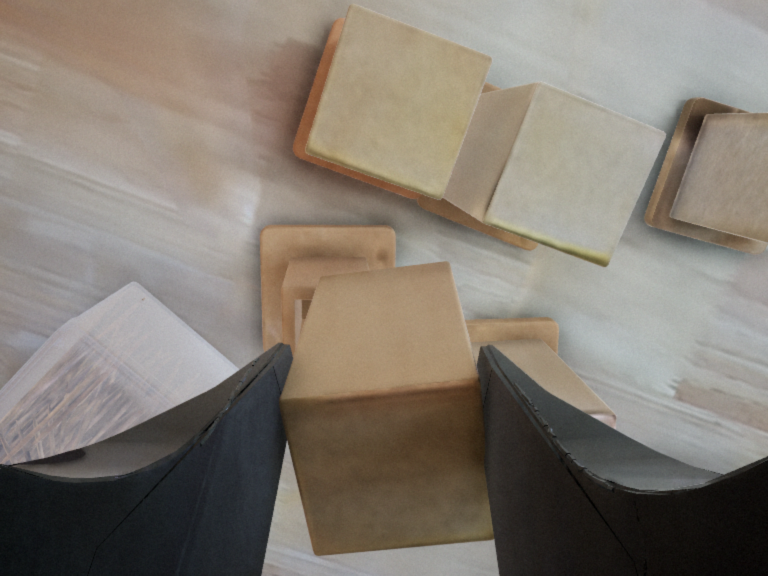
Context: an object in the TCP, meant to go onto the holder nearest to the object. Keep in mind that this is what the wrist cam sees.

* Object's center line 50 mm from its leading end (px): (392, 407)
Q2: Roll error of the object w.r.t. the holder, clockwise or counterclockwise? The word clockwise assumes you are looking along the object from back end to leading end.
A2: Counterclockwise
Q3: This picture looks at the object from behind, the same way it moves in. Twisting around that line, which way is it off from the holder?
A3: Counterclockwise.
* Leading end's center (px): (392, 328)
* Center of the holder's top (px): (328, 330)
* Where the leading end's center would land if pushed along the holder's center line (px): (390, 321)
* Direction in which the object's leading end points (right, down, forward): [0.01, -0.35, 0.94]
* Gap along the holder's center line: 8.2 mm
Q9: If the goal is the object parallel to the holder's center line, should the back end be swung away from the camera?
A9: No
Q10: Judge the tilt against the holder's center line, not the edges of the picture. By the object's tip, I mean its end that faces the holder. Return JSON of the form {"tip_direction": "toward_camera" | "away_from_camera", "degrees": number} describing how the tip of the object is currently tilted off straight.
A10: {"tip_direction": "toward_camera", "degrees": 5}
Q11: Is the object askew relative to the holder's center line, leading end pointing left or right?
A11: Right
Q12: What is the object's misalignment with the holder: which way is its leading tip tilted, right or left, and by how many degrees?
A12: Right, 6 degrees
